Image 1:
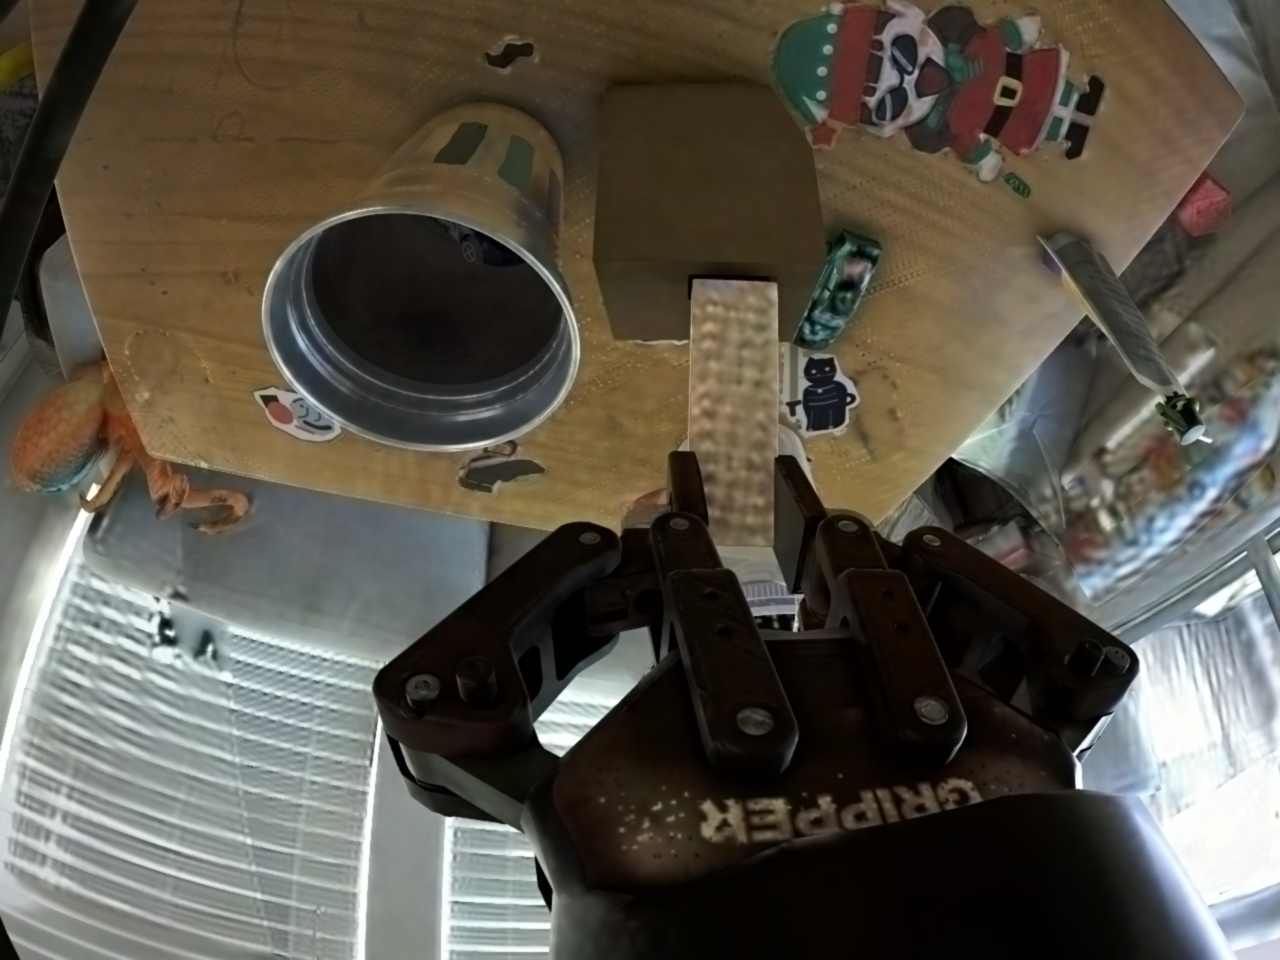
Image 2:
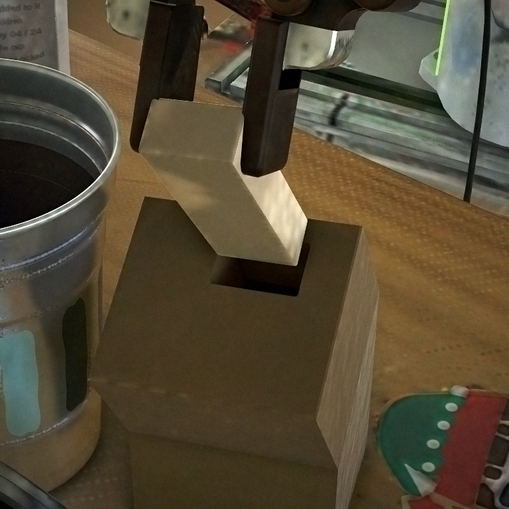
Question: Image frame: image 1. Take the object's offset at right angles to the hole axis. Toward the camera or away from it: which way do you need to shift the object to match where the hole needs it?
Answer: Away
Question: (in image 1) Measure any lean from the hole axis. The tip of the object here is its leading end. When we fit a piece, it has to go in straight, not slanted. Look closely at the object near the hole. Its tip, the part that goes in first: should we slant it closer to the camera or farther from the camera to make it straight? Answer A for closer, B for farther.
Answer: B
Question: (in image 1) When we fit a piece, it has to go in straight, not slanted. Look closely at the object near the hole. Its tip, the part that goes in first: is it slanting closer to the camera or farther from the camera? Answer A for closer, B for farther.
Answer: A
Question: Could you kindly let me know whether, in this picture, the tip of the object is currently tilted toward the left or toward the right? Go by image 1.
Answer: The tip is tilted toward the right.
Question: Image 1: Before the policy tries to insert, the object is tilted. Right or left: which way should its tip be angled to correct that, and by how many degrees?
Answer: Left, 2 degrees
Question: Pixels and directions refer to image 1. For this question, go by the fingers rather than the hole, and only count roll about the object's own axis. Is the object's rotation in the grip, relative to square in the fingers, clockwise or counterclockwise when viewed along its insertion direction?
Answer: Counterclockwise
